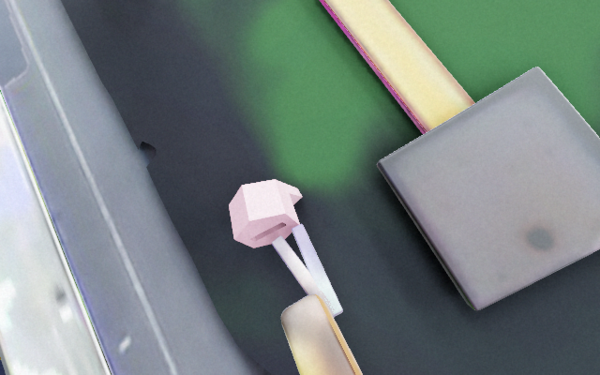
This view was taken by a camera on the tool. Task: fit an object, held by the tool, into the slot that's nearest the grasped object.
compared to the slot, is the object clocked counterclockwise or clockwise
clockwise
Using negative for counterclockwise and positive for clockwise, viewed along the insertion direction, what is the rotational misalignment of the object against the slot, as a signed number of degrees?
+11°
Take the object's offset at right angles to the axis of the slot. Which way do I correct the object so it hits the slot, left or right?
left
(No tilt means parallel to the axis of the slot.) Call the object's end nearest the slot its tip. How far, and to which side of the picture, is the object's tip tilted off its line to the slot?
7° to the left
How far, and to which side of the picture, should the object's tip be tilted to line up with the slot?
7° to the right
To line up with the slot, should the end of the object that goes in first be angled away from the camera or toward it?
toward
